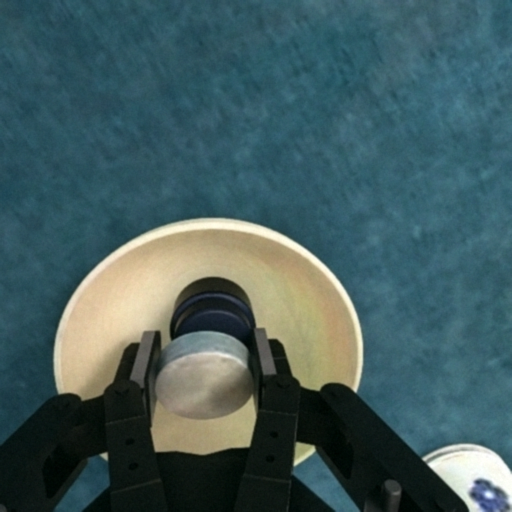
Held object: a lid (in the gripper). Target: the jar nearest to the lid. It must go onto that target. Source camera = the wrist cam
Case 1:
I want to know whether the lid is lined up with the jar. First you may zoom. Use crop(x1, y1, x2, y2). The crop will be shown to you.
crop(110, 310, 270, 470)
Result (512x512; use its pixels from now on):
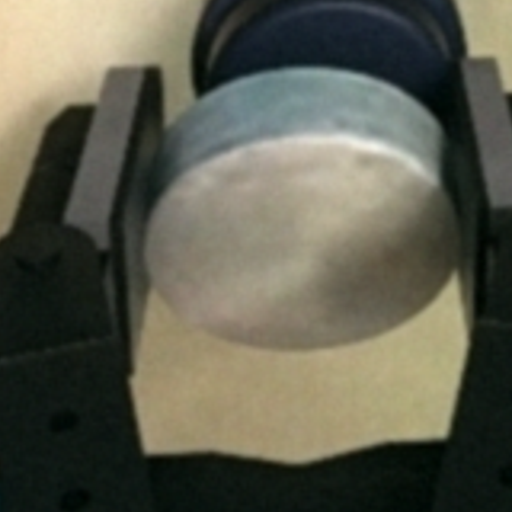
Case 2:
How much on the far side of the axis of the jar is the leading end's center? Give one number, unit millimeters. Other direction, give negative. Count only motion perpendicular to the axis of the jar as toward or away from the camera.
+5.5
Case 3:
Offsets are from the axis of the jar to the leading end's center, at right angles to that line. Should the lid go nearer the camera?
Yes
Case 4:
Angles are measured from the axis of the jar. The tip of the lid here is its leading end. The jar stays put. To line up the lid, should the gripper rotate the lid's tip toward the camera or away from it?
Rotate the tip 14.7° away from the camera.
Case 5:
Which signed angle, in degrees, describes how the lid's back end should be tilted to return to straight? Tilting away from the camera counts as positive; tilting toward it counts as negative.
-14.7°
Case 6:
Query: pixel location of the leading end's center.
(304, 177)
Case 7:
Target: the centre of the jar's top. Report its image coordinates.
(330, 111)
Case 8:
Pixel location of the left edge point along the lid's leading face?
(150, 181)
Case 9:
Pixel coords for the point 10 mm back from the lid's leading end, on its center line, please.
(304, 237)
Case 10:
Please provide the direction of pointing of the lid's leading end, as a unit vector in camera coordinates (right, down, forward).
[-0.09, -0.55, 0.83]
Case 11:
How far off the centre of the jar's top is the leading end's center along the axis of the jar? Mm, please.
7.5 mm
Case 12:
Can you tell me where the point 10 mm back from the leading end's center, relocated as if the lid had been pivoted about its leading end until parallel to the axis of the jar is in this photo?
(303, 221)
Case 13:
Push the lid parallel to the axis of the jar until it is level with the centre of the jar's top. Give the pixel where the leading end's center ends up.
(305, 147)
